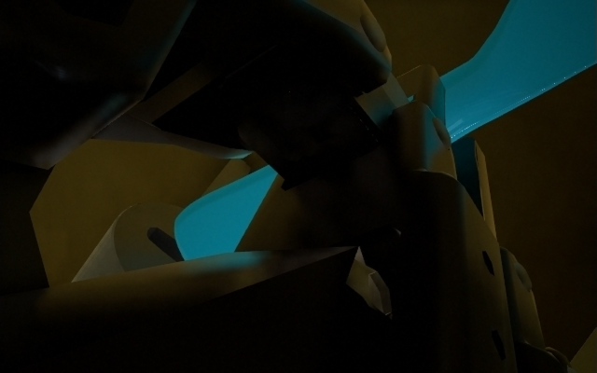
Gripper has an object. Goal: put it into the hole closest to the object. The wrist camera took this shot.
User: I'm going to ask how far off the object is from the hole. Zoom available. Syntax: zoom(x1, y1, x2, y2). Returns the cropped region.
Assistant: zoom(80, 140, 270, 330)
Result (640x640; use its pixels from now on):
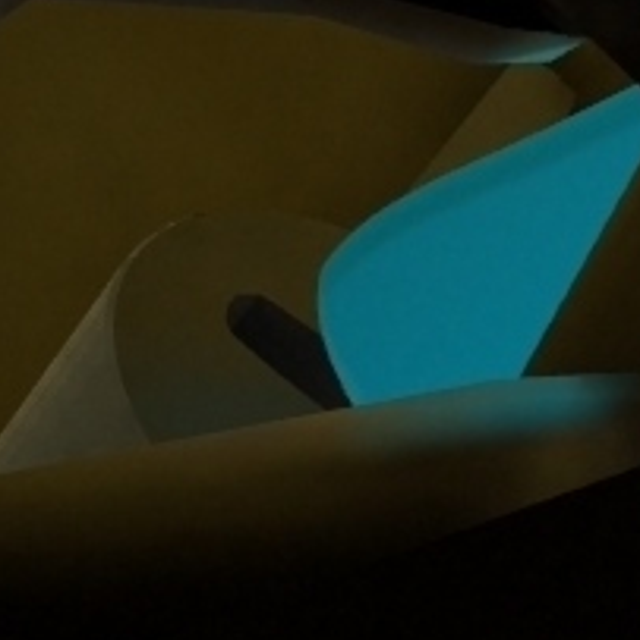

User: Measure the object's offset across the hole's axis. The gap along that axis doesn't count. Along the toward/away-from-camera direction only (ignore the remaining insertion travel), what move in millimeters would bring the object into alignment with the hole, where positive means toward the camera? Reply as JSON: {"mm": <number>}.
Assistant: {"mm": -1.8}

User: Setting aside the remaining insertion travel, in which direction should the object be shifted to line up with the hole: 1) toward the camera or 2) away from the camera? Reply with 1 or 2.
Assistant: 2

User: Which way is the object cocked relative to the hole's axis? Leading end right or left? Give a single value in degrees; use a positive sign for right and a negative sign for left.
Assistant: -17.7

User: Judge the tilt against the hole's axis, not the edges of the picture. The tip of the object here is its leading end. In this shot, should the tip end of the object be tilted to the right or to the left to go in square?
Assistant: It should be tilted to the right.

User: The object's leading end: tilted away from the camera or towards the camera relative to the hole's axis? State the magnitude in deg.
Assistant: 0.3° away

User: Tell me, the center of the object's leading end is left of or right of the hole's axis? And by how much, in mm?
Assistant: 0.4 mm left
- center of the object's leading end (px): (364, 396)
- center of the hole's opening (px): (366, 401)
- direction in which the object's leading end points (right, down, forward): [-0.82, 0.47, 0.34]
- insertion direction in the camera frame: [-0.61, 0.69, 0.38]
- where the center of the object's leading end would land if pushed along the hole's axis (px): (354, 409)
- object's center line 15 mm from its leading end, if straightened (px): (462, 279)
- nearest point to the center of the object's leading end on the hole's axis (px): (376, 389)
